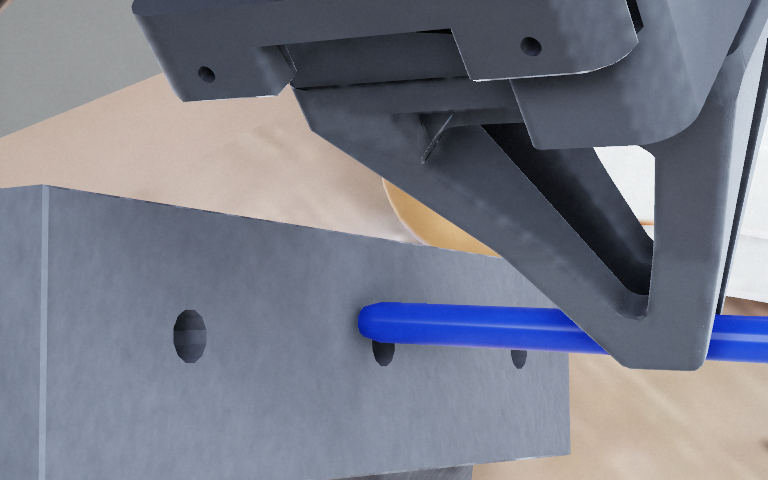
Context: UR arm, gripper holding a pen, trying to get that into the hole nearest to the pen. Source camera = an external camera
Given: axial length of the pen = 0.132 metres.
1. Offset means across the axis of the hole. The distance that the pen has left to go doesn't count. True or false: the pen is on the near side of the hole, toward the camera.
True
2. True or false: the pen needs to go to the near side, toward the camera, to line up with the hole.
False
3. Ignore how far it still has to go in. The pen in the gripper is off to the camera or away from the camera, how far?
To the camera, 8 mm.
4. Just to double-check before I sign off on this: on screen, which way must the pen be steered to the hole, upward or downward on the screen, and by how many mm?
Downward, 5 mm
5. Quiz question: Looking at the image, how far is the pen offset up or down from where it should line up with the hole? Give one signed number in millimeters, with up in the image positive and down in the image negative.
+5 mm
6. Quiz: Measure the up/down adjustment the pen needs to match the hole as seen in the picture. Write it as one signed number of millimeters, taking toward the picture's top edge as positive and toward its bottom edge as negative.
-5 mm
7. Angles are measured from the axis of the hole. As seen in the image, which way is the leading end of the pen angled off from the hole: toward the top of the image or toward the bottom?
top
